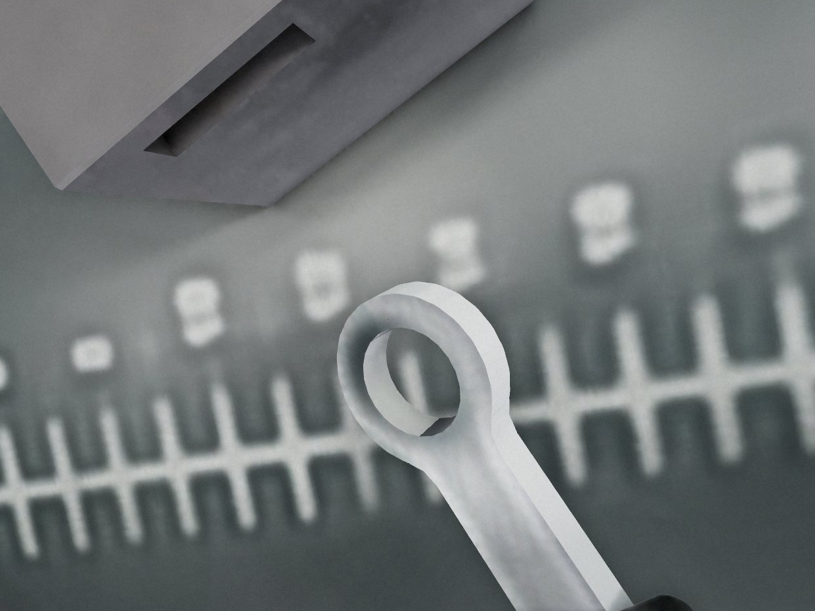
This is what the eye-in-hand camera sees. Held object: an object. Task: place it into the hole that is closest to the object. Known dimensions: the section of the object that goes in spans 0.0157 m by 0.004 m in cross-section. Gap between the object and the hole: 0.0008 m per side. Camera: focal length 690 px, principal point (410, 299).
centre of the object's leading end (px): (372, 298)
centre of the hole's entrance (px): (230, 95)
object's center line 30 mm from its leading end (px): (556, 578)
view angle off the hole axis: 67°
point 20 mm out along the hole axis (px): (357, 280)
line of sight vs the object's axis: 85°
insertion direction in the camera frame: [-0.57, -0.82, 0.03]
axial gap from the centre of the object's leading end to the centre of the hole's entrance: 22 mm
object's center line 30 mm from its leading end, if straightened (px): (560, 573)
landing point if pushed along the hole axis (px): (239, 103)

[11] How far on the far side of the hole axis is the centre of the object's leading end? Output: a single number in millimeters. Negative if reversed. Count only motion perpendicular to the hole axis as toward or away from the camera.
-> 3

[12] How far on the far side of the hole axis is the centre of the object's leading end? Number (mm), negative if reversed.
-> 3

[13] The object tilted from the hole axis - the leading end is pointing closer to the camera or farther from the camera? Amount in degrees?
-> farther, 1°

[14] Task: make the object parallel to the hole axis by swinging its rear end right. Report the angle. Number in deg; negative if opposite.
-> 1

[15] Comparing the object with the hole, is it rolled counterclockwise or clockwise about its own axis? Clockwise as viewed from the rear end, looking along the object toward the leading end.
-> counterclockwise

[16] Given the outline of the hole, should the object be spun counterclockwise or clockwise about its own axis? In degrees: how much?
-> clockwise, 21°
